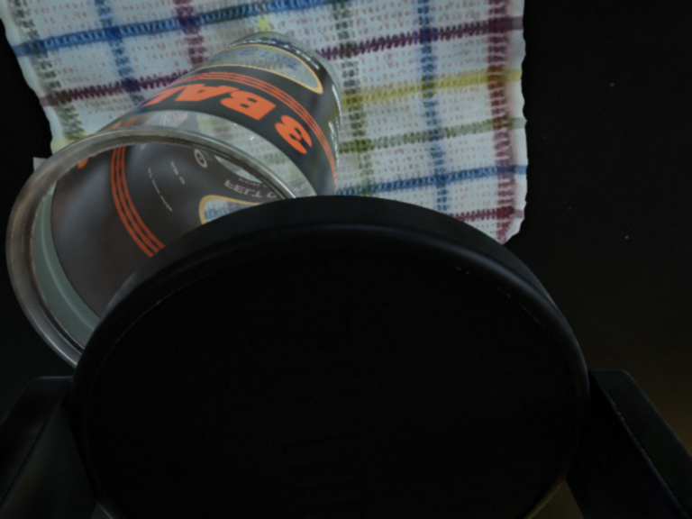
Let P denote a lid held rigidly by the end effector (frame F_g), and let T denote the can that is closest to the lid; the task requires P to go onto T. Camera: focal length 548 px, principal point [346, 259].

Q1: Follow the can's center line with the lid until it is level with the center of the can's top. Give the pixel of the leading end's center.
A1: [338, 287]
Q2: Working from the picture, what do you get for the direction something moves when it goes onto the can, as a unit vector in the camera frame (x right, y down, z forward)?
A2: [0.01, -0.47, 0.88]
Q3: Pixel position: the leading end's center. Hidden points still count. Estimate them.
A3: [333, 410]
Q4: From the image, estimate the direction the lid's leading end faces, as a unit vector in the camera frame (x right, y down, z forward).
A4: [-0.06, -0.51, 0.86]
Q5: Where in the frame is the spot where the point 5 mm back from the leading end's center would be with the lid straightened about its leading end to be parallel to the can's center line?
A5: [332, 432]
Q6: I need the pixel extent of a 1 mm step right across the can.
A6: 4.4
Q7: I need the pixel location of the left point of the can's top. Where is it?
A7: [2, 241]
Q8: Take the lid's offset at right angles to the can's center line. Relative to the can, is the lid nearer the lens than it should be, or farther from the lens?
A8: Nearer
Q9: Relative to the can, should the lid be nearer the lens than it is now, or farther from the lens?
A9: Farther
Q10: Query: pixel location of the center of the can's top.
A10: [171, 288]
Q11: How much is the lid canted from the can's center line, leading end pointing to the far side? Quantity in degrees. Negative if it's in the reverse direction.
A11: -1
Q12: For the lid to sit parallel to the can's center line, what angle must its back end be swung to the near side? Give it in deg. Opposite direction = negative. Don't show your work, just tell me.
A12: 1
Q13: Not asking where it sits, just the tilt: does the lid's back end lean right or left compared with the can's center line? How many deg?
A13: Right, 4 deg
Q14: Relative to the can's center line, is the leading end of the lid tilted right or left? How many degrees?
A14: Left, 4 deg
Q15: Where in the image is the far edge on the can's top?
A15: [146, 404]
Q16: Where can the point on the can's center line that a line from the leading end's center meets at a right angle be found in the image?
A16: [103, 411]
